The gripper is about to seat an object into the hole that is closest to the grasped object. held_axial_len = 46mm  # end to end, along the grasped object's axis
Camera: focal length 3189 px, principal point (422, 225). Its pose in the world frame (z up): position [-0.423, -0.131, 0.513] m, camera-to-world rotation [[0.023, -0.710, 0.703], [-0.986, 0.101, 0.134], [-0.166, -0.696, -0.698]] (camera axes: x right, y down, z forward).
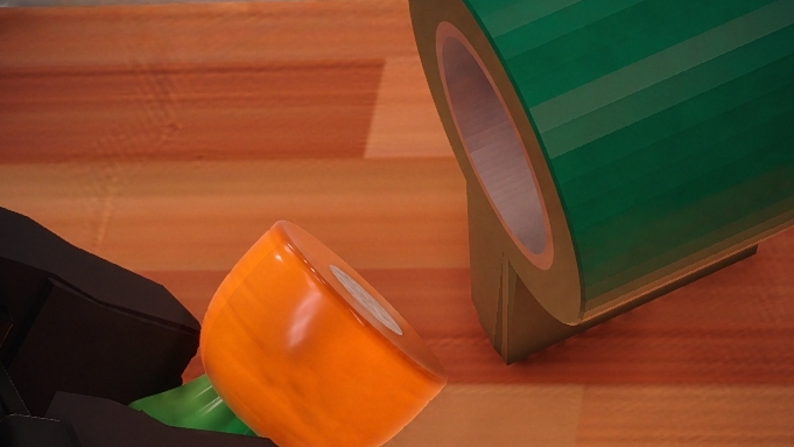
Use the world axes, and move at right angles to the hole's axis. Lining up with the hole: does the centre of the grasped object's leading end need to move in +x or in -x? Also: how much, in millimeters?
+x, 11.5 mm
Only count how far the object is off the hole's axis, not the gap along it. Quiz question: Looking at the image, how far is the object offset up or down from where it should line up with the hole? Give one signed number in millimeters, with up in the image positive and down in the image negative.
-14.1 mm
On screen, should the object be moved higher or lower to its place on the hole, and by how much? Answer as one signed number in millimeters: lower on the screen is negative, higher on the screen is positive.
+14.1 mm
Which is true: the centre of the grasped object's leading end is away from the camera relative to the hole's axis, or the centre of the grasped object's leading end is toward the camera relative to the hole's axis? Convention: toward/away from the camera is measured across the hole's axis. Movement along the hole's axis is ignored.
toward
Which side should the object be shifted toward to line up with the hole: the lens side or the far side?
the far side
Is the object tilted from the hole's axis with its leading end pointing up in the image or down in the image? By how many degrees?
up, 22°
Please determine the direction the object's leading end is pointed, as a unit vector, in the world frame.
[0.46, -0.77, 0.45]
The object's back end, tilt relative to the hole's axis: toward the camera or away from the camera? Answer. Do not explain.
away
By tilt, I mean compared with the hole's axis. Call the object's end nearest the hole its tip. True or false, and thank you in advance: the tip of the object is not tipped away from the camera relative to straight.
True
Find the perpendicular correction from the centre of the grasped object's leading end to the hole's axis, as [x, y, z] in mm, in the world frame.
[11.5, 5.5, 7.1]
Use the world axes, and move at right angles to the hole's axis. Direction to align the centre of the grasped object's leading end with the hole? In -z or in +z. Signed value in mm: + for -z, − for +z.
-7.1
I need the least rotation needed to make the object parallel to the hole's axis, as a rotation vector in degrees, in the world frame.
[24, 11, -5]
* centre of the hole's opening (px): (492, 144)
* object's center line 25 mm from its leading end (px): (255, 410)
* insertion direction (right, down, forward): [0.90, -0.40, 0.18]
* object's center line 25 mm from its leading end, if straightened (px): (219, 361)
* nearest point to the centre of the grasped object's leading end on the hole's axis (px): (324, 217)
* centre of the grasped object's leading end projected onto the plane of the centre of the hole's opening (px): (532, 223)
